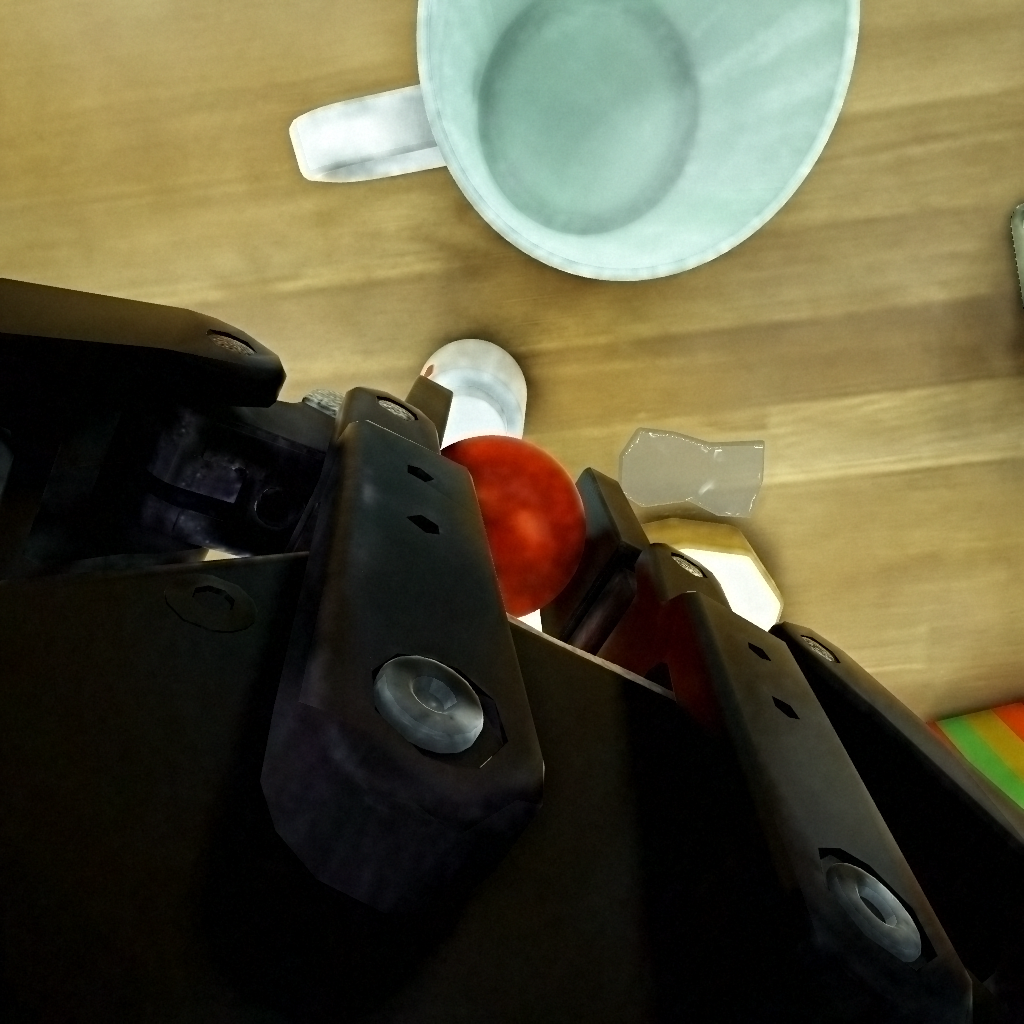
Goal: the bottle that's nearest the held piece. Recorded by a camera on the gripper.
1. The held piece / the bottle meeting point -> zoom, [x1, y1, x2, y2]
[280, 250, 690, 660]
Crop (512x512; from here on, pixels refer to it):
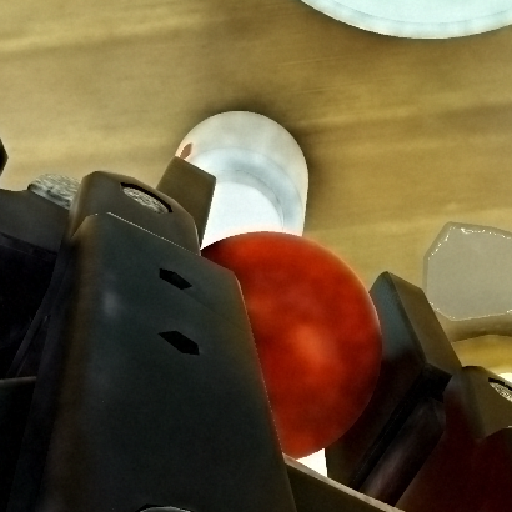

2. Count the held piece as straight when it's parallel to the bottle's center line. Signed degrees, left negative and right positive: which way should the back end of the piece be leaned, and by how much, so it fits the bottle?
-3°

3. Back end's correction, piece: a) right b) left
b

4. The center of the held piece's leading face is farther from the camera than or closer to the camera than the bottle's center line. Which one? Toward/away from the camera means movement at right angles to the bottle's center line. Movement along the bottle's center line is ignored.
Closer

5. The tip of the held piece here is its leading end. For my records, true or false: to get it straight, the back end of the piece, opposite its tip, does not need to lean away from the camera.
False

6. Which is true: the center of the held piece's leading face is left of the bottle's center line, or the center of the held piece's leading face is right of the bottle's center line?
Right

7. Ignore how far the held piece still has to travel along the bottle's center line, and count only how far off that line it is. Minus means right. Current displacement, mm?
-7.7 mm
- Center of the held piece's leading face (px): (264, 342)
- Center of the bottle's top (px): (228, 235)
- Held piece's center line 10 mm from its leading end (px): (267, 369)
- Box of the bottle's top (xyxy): [173, 181, 284, 287]
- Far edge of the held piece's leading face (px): (250, 447)
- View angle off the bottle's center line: 17°
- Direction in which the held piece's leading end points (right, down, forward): [-0.07, -0.30, 0.95]
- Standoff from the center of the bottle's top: 65.0 mm
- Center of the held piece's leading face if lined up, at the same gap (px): (200, 374)
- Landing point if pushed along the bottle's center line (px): (270, 213)
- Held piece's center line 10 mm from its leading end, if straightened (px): (262, 375)
